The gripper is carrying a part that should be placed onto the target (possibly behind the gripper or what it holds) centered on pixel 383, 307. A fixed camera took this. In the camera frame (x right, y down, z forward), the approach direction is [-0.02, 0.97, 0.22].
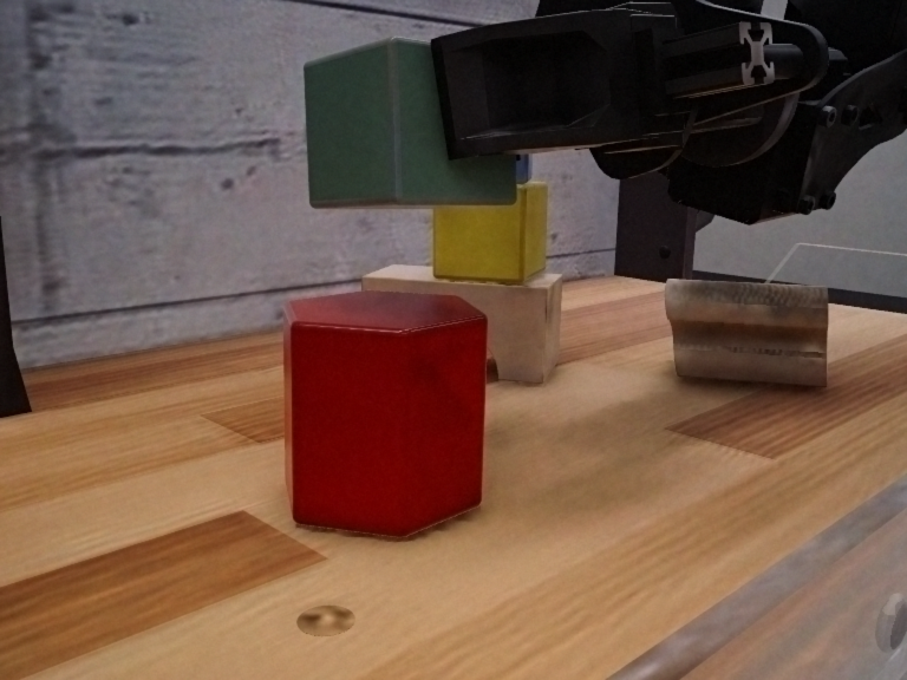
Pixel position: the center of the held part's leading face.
(412, 207)

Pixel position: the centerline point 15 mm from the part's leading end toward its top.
(410, 128)

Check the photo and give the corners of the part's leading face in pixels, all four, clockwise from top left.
(307, 209), (396, 205), (519, 205), (424, 209)

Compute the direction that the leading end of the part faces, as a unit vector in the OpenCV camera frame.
[0.01, 0.99, 0.13]

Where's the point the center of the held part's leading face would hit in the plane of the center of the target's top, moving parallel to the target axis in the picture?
(411, 308)

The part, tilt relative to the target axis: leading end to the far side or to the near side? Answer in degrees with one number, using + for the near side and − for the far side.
+6

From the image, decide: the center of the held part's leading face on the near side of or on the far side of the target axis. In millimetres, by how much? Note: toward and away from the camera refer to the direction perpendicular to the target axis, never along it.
1.0 mm to the near side

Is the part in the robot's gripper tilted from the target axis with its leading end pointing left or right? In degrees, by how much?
1° right

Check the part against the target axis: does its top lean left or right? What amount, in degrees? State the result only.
1° left

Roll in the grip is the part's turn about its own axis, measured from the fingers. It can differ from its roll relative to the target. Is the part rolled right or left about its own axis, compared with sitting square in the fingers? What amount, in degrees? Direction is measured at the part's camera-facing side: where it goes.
0°

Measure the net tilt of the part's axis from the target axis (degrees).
6
